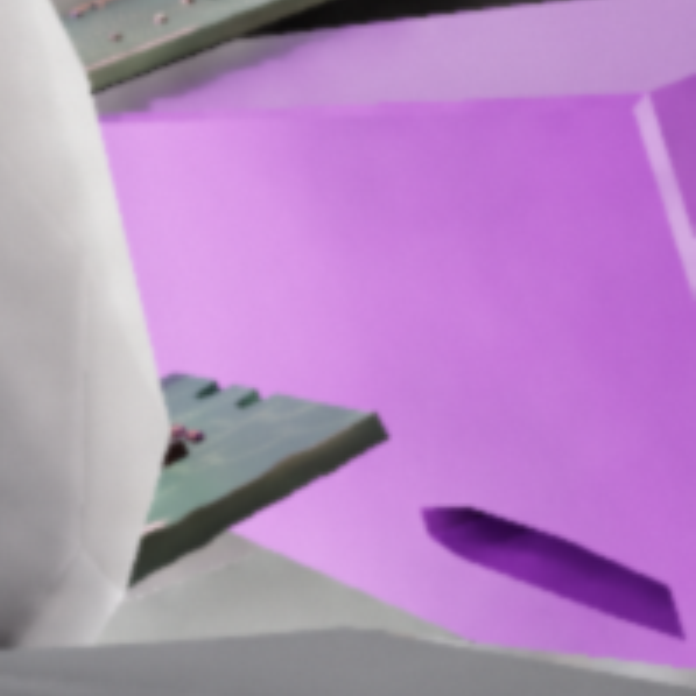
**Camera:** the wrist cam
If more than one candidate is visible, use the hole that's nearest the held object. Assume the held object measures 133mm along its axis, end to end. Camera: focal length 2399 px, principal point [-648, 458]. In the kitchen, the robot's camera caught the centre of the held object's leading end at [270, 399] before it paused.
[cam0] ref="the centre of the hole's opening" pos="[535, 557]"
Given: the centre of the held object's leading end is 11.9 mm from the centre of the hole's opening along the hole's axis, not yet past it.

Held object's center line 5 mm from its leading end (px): [198, 440]
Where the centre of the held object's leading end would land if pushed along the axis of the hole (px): [456, 329]
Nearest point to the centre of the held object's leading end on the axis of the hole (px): [351, 626]

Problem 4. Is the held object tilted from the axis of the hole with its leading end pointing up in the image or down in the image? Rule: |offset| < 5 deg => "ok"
Up

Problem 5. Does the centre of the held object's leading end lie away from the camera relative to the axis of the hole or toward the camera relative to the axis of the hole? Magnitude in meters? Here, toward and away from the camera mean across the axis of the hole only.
Toward, 0.0035 m

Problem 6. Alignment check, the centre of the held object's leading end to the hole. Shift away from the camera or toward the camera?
Away

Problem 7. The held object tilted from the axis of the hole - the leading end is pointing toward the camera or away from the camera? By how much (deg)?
0 deg
